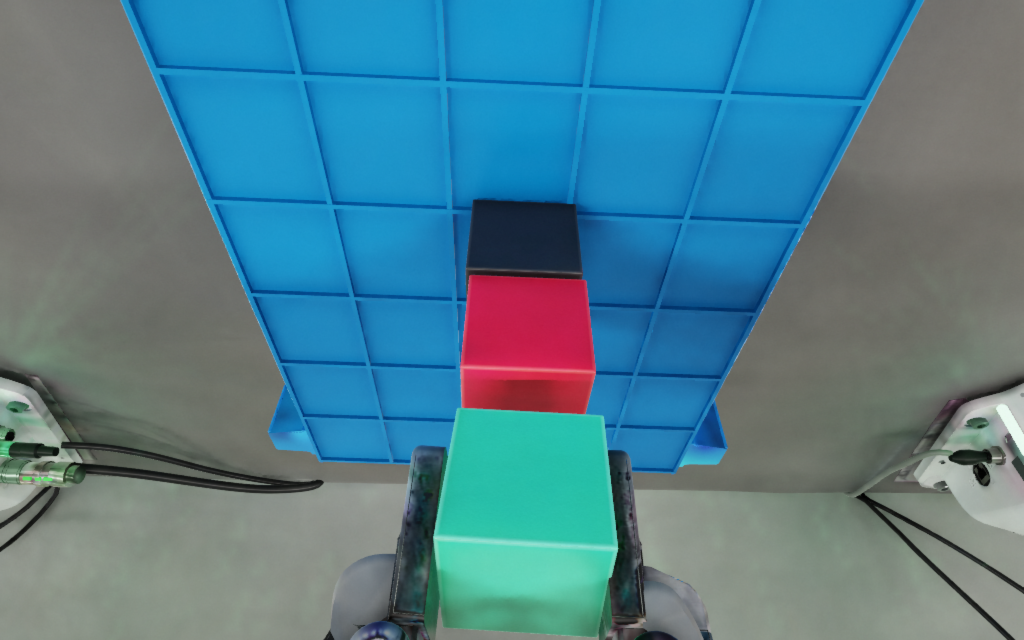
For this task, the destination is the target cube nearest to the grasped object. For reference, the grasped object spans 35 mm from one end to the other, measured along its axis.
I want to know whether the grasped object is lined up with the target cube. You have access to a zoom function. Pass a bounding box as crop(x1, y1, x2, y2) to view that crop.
crop(320, 260, 700, 640)
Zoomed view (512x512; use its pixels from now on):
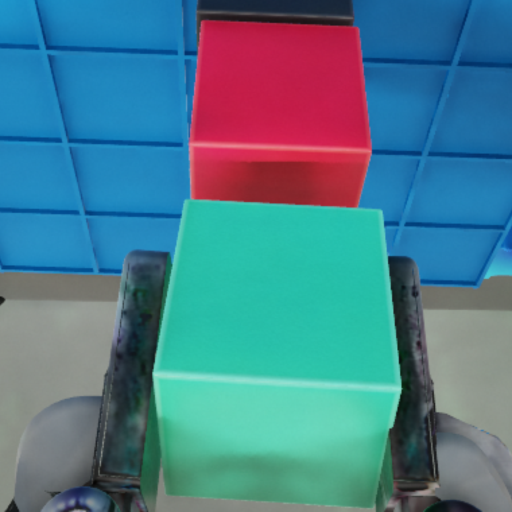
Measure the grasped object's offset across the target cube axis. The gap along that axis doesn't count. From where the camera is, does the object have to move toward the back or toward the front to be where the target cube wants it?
back
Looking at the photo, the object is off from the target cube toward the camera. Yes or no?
Yes
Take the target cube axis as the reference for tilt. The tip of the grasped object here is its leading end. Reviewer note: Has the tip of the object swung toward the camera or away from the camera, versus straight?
The tip has swung 11.4° away from the camera.
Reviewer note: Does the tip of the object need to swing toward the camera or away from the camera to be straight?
The tip needs to swing 11.4° toward the camera.
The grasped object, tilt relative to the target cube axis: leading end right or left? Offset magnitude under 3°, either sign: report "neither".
neither
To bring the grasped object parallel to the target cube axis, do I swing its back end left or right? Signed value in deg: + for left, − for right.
-1.9
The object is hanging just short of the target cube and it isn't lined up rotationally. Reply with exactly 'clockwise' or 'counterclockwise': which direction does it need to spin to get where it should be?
clockwise
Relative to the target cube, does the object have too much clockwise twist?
No.
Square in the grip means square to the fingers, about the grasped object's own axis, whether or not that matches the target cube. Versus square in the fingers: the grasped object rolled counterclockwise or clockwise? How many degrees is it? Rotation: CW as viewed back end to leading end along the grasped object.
1.3° clockwise
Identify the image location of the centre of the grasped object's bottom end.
(279, 268)
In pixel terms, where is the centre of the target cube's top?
(275, 199)
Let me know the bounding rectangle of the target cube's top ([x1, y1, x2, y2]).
[187, 143, 373, 247]
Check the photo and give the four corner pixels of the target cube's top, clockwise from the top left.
(187, 143), (373, 150), (349, 247), (191, 241)
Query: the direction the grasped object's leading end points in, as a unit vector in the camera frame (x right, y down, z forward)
[0.05, -0.59, 0.81]
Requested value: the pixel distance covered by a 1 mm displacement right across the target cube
4.8
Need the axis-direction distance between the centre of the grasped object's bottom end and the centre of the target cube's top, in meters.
0.017
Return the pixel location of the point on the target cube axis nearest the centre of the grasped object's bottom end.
(275, 273)
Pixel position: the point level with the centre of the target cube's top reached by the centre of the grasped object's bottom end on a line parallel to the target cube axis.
(279, 194)
